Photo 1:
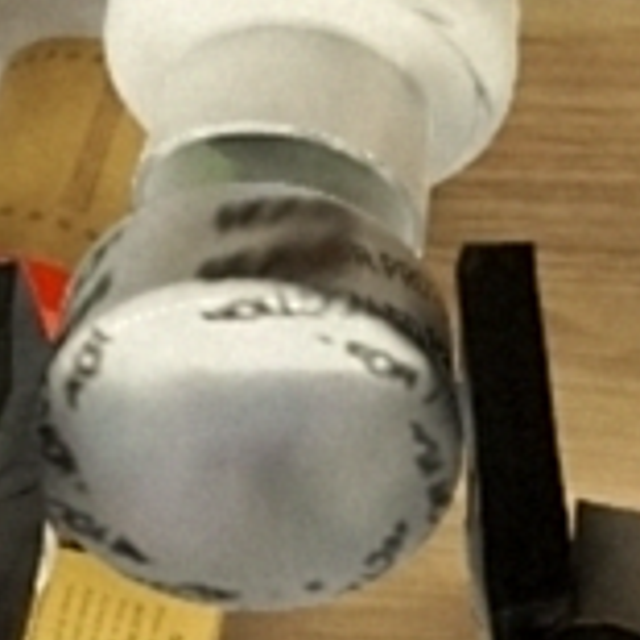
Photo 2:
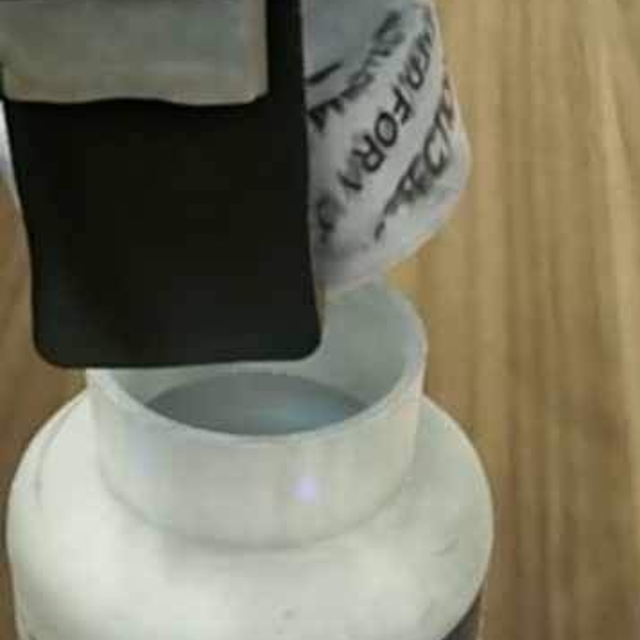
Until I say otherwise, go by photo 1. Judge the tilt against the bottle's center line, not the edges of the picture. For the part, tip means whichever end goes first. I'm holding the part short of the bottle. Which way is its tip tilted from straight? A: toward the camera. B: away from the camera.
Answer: B
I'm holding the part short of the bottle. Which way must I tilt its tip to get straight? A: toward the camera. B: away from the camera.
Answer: A
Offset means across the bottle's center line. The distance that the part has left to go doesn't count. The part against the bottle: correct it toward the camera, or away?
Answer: toward the camera
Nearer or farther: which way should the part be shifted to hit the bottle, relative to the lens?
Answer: Nearer
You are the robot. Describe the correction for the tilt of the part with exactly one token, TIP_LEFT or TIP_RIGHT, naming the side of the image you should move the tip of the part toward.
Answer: TIP_RIGHT
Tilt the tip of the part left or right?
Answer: Right
